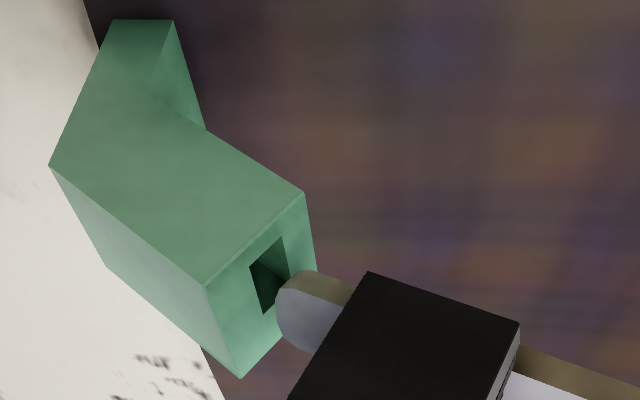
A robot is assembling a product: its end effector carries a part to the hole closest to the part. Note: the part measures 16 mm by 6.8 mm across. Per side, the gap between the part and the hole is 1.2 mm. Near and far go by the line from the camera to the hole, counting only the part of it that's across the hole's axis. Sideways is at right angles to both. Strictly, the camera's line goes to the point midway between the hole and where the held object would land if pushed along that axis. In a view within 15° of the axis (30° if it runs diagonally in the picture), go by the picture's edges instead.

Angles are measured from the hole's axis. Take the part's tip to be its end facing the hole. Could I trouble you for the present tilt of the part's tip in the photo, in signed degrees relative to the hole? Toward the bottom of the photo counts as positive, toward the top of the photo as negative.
+13°
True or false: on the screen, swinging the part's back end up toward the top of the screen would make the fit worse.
True
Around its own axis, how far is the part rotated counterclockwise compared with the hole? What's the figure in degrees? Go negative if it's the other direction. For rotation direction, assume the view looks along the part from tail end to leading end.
-17
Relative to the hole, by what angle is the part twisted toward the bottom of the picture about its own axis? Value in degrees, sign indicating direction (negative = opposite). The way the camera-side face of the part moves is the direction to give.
-17
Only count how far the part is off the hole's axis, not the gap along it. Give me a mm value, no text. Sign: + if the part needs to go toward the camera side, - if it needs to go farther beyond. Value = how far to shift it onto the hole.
6.1
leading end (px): (285, 301)
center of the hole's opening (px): (272, 276)
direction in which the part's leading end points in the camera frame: [-0.85, -0.26, 0.46]
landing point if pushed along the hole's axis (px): (275, 294)
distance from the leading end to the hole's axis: 6.6 mm
